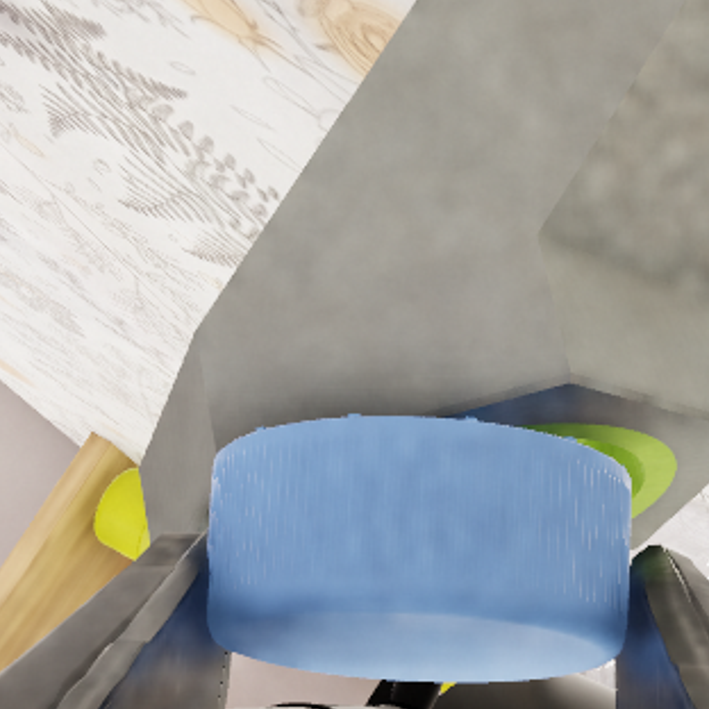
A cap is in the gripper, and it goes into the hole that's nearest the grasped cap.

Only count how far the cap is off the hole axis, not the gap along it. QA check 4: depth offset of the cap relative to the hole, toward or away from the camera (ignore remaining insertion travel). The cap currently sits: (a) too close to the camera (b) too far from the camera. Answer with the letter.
a

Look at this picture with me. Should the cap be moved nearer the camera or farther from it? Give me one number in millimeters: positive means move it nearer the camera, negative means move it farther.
-24.4 mm

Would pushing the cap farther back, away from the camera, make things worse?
No

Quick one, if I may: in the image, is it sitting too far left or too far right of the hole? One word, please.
left

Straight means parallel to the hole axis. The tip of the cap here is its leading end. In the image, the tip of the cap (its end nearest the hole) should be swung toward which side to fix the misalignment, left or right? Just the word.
left

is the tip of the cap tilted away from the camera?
no
